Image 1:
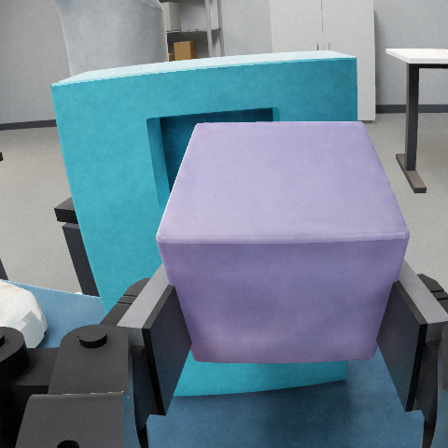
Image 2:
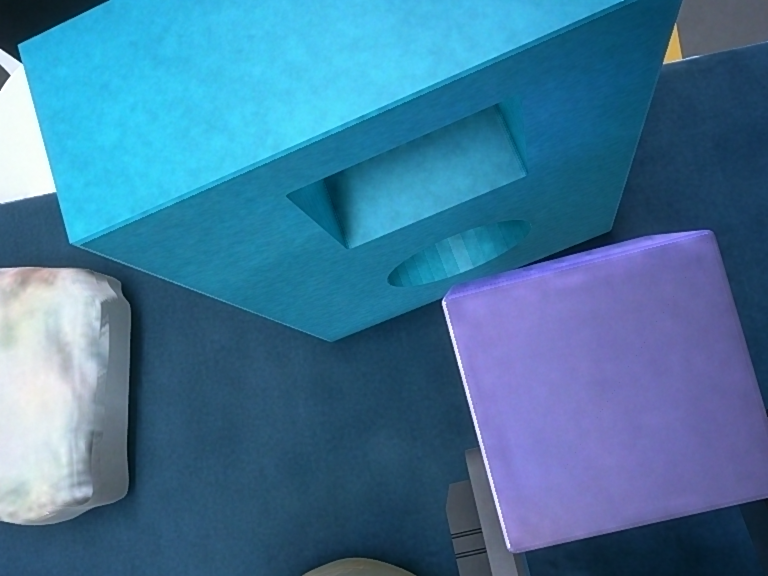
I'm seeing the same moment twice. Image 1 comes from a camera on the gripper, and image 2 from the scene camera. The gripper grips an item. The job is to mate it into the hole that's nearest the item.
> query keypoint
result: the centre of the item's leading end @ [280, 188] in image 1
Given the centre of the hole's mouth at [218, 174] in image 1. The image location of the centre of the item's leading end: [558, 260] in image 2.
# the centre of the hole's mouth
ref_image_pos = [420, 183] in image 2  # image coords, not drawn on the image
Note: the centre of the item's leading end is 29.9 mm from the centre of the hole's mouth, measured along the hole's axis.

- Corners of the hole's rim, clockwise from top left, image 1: [145, 118], [279, 106], [285, 225], [164, 235]
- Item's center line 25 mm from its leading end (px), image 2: [589, 372]
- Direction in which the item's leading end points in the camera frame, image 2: [-0.26, -0.96, -0.01]
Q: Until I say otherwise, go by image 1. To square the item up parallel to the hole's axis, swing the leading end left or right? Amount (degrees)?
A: 7.1 degrees left
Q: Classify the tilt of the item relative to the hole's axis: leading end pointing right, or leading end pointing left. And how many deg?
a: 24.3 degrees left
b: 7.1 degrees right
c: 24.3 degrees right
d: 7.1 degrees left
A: b
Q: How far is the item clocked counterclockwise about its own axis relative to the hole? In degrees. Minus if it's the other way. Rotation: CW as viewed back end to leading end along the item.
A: -1.2
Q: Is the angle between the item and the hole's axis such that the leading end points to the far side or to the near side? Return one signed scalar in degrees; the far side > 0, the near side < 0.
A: -13.5
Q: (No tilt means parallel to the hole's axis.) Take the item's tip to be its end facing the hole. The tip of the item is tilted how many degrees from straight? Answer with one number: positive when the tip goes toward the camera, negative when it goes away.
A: +13.5°
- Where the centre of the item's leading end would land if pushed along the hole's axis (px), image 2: [506, 140]
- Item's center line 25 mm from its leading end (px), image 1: [281, 241]
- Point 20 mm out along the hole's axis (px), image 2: [451, 261]
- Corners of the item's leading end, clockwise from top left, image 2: [449, 286], [649, 232], [713, 224], [440, 297]
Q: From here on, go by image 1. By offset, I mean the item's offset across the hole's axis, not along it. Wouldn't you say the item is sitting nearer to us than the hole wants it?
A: Yes
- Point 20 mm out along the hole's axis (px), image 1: [216, 194]
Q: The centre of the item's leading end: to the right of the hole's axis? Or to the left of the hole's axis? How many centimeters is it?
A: 2.18 cm right
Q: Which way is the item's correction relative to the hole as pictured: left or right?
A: Left
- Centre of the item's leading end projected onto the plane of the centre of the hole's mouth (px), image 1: [271, 159]
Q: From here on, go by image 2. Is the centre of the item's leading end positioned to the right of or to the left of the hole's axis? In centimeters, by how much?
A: 2.18 cm right
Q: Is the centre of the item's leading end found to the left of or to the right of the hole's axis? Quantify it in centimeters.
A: 2.18 cm right
